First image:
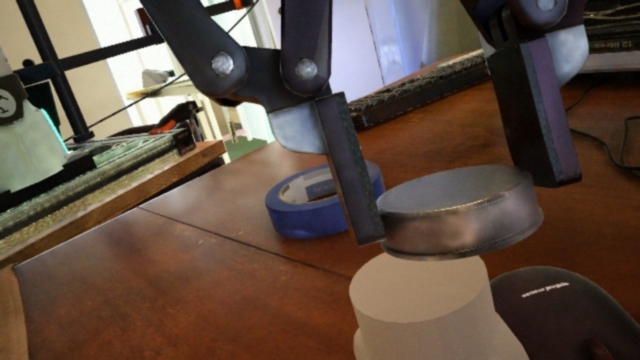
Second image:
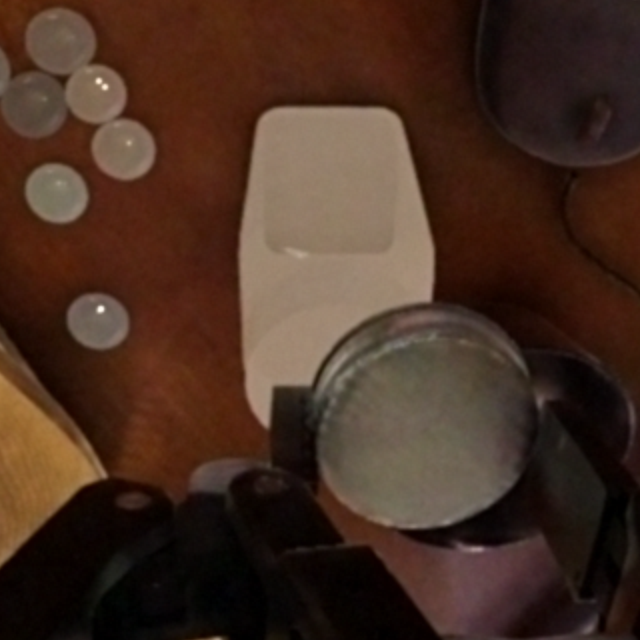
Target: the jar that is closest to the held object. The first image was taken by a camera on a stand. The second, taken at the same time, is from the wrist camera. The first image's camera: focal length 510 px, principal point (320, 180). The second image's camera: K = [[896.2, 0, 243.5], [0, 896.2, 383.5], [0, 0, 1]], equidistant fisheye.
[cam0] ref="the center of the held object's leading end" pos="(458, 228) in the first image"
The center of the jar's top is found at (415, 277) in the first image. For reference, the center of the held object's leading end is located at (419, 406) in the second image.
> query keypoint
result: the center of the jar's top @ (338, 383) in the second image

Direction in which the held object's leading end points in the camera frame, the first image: [0.26, 0.95, 0.17]
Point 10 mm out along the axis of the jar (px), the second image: (339, 416)
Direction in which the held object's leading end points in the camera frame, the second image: [0.02, -0.49, 0.87]
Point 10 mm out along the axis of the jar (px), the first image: (407, 246)
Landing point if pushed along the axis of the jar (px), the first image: (464, 256)
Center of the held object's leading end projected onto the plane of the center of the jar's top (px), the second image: (415, 377)

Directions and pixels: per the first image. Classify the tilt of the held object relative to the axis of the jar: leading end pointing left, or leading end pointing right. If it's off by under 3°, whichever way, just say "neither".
neither

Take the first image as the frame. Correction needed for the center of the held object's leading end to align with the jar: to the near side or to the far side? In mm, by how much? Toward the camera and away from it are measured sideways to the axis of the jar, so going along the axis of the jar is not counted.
Near side, 6.4 mm

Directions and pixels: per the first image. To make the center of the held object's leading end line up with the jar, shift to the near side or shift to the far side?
Near side
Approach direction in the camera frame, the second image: [0.05, -0.63, 0.78]
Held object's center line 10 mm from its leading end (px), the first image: (450, 193)
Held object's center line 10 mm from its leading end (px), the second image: (427, 434)

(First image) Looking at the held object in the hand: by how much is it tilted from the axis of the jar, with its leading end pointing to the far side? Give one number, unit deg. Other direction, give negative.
-9

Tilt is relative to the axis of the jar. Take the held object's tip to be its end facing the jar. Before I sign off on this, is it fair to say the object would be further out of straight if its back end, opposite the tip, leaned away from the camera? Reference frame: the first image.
Yes

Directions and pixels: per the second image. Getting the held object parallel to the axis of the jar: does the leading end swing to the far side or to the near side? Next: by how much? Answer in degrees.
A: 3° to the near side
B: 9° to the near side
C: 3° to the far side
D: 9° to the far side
B

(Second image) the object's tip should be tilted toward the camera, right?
yes
